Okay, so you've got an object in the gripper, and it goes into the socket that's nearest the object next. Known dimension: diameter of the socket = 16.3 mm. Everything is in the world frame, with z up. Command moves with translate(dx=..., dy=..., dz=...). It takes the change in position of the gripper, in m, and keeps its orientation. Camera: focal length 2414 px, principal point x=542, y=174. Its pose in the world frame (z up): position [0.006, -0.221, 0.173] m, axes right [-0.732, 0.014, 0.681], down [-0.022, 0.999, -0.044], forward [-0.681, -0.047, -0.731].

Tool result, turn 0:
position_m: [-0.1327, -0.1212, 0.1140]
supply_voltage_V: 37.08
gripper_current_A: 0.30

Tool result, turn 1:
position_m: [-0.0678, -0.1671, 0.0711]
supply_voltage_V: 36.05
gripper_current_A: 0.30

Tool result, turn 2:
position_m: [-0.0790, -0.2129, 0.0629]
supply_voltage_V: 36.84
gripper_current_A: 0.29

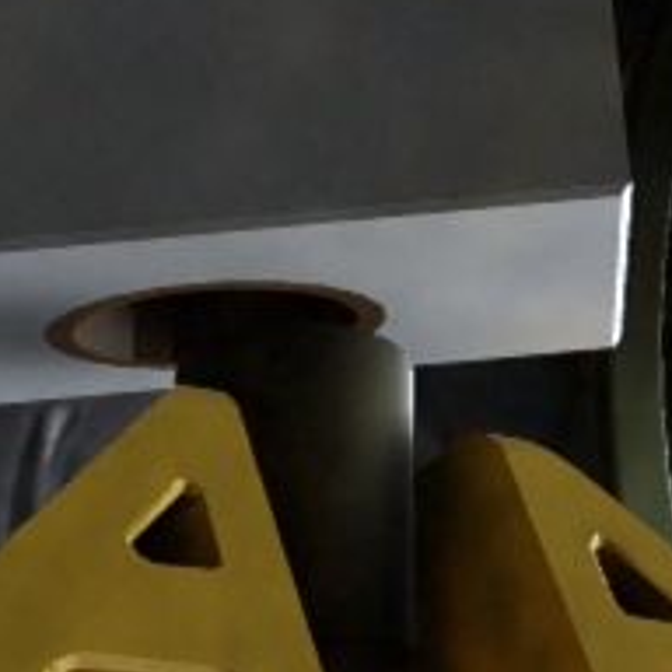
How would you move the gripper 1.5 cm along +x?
translate(dx=0.0150, dy=0.0000, dz=0.0000)
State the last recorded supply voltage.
36.84 V
